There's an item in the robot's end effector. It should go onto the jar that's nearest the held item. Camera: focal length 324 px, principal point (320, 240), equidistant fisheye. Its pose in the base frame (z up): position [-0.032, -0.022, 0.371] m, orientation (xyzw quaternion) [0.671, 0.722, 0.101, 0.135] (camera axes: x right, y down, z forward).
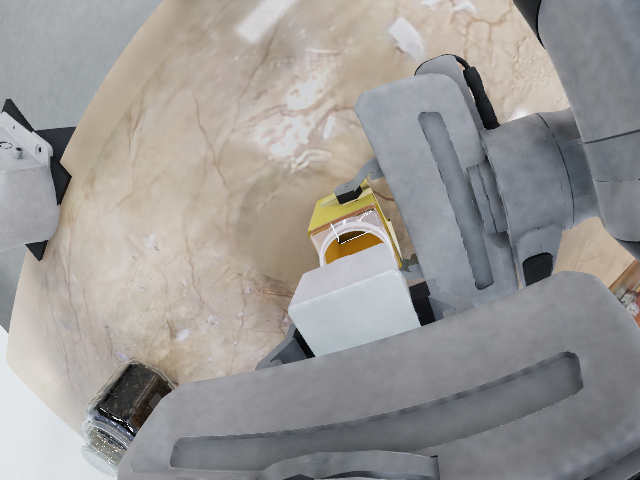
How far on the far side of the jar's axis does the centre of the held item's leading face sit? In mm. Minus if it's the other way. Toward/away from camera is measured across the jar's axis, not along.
5

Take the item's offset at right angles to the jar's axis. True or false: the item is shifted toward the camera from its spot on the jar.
False

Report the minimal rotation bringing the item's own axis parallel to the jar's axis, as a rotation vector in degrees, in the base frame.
[-1, -4, 0]

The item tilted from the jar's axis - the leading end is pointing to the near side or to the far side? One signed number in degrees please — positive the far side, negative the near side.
-3.5

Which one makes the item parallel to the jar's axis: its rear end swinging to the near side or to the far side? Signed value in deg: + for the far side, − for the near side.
-3.5

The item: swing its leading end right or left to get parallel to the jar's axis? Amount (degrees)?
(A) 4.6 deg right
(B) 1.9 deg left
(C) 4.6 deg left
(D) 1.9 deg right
B

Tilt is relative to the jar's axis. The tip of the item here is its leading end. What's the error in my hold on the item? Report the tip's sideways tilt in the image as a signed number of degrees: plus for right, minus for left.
1.9°

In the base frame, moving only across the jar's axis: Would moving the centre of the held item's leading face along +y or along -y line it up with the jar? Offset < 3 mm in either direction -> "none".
none

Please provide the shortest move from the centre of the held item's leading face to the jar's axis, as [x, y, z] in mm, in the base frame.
[-4.6, -0.6, 0.0]

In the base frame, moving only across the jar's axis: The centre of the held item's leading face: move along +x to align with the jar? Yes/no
No
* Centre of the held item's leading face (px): (360, 295)
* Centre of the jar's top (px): (357, 263)
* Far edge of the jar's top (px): (361, 296)
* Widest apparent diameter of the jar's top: 73 px
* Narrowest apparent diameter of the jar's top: 67 px
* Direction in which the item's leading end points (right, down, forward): [0.08, -0.39, 0.92]
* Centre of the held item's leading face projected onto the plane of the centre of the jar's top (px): (357, 270)
